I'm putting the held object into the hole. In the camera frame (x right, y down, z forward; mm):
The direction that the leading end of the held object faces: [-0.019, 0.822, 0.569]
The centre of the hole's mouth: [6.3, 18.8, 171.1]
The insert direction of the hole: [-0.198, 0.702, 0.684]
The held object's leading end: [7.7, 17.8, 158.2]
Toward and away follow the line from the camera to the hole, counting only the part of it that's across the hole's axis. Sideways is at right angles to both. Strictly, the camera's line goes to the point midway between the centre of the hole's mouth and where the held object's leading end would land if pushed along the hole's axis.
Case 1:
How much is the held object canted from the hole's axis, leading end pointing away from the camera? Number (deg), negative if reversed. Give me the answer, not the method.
-6.3
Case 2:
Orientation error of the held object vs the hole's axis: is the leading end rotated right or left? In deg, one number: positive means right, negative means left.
12.6
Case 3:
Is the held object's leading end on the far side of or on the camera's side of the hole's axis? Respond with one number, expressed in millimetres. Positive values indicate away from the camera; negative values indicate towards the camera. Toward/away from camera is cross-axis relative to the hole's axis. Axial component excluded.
-8
